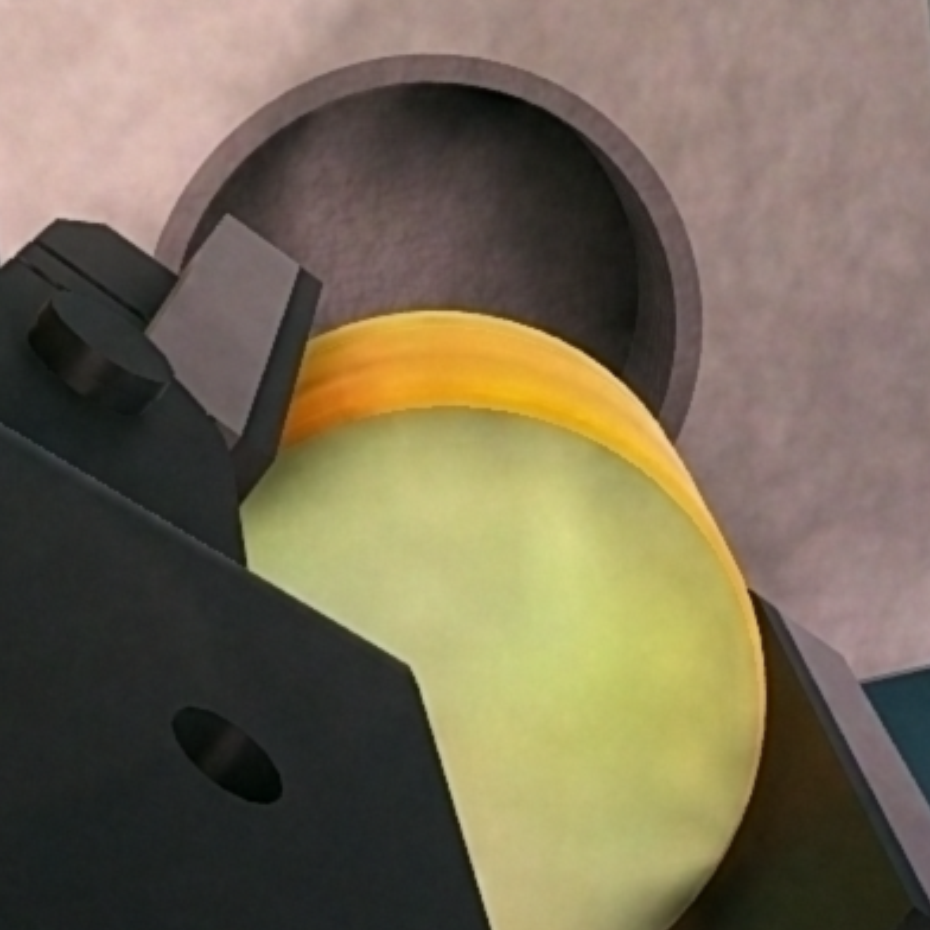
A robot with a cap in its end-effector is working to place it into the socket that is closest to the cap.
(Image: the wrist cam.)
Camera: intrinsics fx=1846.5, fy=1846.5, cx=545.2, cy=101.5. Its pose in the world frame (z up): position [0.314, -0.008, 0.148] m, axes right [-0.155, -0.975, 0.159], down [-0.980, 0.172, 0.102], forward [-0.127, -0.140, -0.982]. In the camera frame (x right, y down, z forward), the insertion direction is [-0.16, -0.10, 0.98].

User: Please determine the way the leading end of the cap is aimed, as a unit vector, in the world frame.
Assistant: [-0.03, -0.07, -1.00]
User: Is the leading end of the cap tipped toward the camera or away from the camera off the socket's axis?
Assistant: Away
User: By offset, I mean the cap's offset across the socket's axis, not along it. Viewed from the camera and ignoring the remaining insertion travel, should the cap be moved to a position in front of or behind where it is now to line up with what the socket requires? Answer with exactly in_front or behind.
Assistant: in_front
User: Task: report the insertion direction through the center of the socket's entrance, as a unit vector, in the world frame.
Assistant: [0.00, 0.00, -1.00]
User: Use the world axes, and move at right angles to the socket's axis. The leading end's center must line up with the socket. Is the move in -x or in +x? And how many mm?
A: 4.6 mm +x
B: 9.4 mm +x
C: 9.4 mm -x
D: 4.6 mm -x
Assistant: B
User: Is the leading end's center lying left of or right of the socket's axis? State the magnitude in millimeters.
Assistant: 4.7 mm left
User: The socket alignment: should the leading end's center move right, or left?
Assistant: Right
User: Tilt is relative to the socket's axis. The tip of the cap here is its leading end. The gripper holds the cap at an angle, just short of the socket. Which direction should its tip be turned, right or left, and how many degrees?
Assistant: Left, 4 degrees
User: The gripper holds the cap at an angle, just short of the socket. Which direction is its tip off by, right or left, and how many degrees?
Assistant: Right, 4 degrees
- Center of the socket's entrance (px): (428, 335)
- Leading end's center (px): (432, 579)
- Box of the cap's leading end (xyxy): [154, 309, 702, 843]
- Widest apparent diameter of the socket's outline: 511 px
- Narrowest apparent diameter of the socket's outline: 492 px
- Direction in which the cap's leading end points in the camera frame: [-0.09, -0.08, 0.99]
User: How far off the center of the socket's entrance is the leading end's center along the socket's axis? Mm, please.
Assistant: Hard to tell when looking along the axis: about 13 to 27 mm. A look from the side would help.
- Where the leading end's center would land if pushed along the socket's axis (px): (403, 475)
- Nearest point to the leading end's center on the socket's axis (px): (462, 414)
